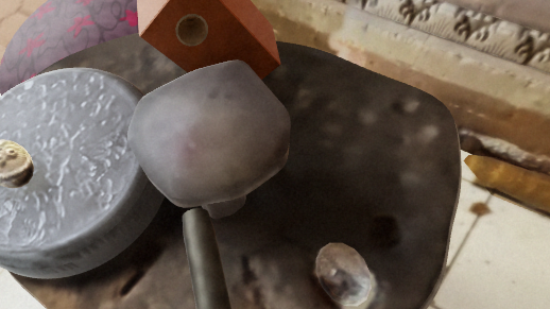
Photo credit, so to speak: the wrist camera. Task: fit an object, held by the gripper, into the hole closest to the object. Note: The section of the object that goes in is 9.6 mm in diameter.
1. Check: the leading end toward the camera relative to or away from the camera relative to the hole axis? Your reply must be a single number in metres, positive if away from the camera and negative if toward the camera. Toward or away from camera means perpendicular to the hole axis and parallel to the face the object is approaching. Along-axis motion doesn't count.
0.0004
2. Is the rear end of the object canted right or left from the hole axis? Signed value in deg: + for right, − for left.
5
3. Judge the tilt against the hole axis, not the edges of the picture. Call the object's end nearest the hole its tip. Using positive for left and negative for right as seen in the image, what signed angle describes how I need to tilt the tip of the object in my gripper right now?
-5°
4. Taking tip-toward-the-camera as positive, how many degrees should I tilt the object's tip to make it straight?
3 degrees
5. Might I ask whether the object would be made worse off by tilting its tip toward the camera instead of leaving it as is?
No
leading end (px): x=195, y=215
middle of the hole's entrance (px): x=192, y=30
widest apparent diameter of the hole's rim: 29 px
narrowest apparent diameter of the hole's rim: 27 px
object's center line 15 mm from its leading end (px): x=204, y=259
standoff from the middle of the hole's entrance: 0.0767 m
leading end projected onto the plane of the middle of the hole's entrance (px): x=175, y=33
